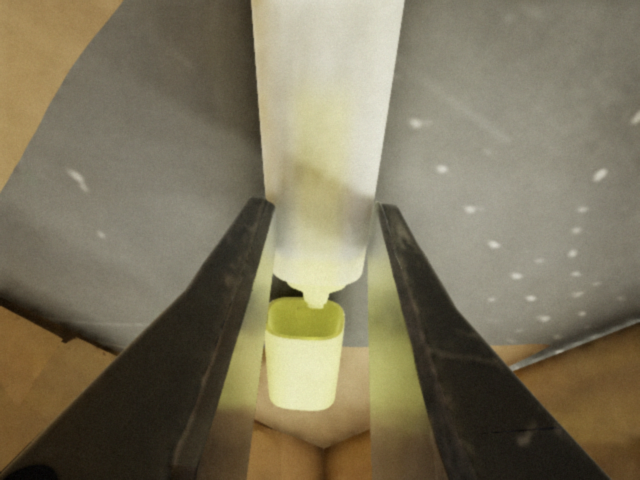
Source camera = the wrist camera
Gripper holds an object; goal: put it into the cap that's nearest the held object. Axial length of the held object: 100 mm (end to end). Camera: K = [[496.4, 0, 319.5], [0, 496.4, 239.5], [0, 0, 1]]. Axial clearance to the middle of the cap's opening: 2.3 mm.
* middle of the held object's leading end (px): (315, 306)
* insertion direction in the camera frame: [-0.04, 0.73, 0.68]
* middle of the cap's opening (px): (304, 317)
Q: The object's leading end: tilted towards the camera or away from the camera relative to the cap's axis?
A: away
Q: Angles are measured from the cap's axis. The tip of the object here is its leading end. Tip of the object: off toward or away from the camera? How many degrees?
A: Away, 8°
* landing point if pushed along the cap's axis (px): (315, 311)
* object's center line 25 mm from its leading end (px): (317, 255)
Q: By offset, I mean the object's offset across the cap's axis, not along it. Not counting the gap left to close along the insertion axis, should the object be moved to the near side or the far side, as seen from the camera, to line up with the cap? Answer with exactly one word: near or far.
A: near
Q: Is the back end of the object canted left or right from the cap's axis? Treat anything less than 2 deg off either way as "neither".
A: neither
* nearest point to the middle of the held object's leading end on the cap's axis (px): (304, 312)
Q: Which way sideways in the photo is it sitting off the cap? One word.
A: right
